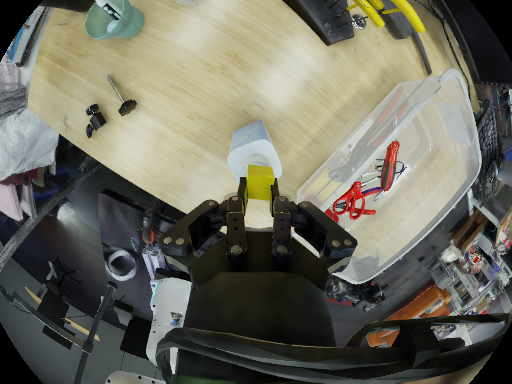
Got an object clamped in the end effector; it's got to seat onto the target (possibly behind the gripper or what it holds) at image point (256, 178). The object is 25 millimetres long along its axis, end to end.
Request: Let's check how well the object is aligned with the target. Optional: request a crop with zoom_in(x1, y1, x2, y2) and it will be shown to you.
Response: zoom_in(200, 120, 300, 220)
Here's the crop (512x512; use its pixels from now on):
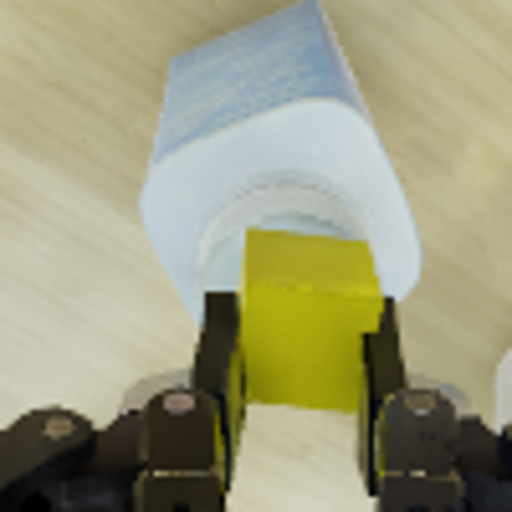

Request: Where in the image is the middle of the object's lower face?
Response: (298, 288)

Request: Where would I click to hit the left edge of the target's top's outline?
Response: (196, 307)

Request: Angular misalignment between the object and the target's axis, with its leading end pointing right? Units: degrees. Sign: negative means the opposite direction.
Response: 0

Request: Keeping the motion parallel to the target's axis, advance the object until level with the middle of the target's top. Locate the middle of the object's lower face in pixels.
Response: (298, 282)

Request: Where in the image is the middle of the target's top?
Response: (289, 298)

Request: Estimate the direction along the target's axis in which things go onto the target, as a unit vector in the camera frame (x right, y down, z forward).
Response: [-0.04, -0.53, 0.85]

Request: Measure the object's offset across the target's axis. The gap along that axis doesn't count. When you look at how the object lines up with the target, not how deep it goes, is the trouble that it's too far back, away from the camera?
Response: No

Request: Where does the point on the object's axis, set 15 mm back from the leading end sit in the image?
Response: (302, 323)

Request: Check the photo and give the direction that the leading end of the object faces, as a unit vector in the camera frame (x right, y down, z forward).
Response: [-0.03, -0.52, 0.85]

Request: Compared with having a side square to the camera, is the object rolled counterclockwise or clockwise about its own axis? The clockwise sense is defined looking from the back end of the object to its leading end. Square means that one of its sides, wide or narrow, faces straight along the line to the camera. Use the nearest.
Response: Clockwise

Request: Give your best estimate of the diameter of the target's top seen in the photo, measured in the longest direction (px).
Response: 186

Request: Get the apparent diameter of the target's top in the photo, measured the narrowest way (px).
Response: 164

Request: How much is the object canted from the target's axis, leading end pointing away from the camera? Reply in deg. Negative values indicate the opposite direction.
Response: 1

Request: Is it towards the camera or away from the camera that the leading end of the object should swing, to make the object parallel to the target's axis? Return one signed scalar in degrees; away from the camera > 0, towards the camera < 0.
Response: -1

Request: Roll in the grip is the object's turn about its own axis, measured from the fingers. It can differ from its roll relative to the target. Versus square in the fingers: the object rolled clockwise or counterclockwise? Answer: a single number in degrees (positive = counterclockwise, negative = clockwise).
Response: -8
